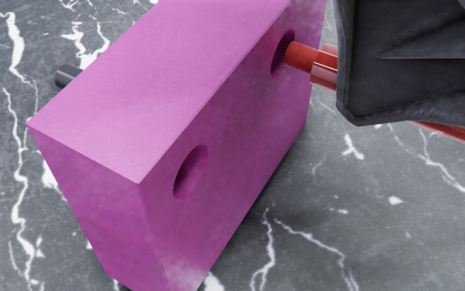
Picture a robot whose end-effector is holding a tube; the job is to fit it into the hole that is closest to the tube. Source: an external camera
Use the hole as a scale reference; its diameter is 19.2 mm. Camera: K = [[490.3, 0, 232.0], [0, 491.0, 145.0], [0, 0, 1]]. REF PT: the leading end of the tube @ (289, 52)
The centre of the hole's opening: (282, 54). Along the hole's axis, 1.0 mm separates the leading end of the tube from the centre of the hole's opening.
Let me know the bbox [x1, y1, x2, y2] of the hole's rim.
[270, 28, 294, 78]
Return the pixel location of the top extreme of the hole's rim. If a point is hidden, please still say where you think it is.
(292, 28)
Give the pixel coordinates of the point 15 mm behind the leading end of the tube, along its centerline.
(326, 66)
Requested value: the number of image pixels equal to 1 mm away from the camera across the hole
0.8
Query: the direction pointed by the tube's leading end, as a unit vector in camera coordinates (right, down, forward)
[-0.86, -0.40, 0.33]
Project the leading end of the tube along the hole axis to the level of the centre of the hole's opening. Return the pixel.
(286, 51)
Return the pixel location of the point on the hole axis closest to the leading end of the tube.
(285, 55)
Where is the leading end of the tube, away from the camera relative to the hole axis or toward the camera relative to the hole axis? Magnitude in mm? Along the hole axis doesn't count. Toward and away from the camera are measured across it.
away, 3.6 mm
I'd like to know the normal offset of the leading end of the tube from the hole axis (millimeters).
3.9 mm
